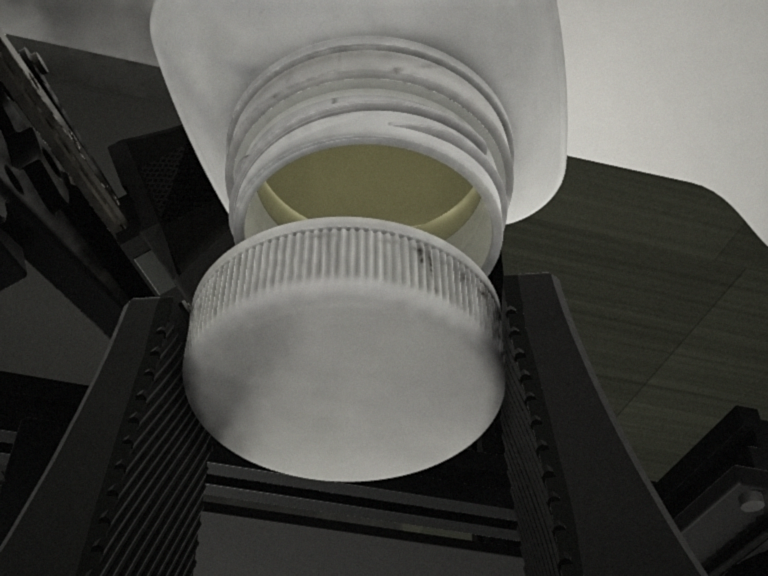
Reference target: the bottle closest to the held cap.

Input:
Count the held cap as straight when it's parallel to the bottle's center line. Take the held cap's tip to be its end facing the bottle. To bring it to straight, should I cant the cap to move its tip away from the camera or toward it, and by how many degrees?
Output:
Tip toward the camera, 2°
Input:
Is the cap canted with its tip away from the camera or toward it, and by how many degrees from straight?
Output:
Tip away from the camera, 2°
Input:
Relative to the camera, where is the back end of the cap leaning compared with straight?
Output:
Toward the camera
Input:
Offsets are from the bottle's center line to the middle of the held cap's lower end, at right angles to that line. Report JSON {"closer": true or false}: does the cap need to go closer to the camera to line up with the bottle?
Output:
{"closer": true}
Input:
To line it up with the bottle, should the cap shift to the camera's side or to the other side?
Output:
the camera's side
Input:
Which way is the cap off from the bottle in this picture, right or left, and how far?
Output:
Left, 2 mm
